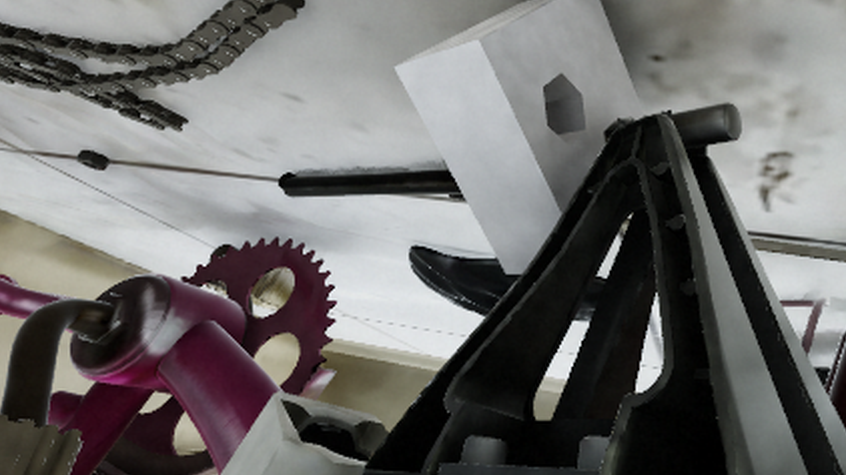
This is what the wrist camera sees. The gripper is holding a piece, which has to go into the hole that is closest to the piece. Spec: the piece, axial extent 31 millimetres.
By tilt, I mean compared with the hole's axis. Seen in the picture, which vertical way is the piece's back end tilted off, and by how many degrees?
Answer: Up, 2°

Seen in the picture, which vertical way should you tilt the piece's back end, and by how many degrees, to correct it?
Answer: Down, 2°

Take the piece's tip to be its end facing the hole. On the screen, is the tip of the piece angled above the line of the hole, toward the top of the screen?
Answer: No

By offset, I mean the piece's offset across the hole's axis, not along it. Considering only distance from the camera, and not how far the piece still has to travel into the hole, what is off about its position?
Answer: It is too far from the camera

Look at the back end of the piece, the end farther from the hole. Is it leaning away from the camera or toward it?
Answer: Toward it

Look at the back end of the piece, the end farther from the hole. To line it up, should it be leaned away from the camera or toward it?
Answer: Away

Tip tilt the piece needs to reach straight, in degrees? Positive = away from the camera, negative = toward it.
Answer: -4°

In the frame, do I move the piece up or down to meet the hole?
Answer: up
